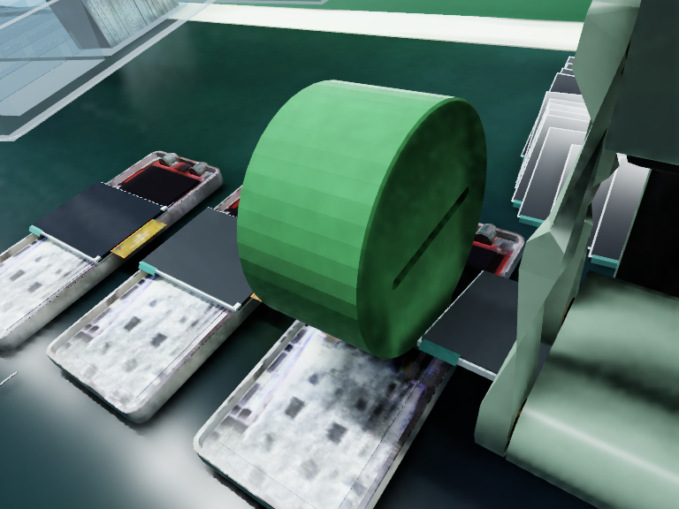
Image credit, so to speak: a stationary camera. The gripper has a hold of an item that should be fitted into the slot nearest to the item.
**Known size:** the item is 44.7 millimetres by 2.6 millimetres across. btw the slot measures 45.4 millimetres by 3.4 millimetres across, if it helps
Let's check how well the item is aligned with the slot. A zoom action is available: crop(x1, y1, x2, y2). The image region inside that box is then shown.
crop(270, 179, 600, 509)
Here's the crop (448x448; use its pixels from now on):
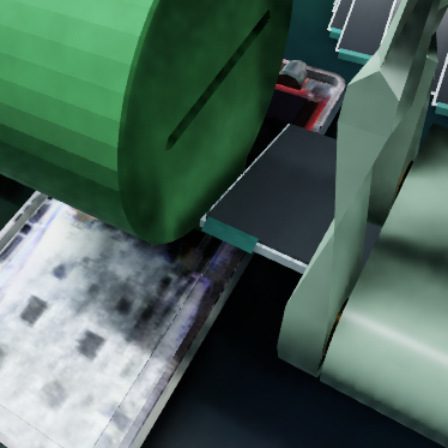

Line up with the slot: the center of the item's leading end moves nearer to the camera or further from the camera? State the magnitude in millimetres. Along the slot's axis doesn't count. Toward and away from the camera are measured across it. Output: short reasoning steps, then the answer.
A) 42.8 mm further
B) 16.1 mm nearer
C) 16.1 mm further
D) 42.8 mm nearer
Leading end at (245, 170), slot at (221, 75)
Gap along the axis ≈ 5.9 mm
Pushed straight in, it lands at (220, 161)
Its miss has a component of 27.0 px further from the camera
Scale that way ≈ 1.68 px/mm
Offset = 27.0 / 1.68 = 16.1 mm
Answer: B

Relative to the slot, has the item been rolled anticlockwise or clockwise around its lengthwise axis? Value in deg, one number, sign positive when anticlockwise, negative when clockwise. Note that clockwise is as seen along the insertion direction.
-14

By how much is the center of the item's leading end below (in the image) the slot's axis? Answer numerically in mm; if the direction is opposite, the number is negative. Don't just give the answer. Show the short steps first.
Leading end at (245, 170), slot at (221, 75)
Gap along the axis ≈ 5.9 mm
Pushed straight in, it lands at (220, 161)
Its miss has a component of 81.7 px toward the bottom of the picture
Scale that way ≈ 4.68 px/mm
Offset = 81.7 / 4.68 = 17.5 mm
Answer: +17.5

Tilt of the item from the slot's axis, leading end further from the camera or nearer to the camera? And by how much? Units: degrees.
0°

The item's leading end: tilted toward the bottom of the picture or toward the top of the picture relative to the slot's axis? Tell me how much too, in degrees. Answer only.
Up, 1°

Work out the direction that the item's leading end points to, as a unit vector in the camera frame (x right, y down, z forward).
[-0.80, -0.30, 0.51]
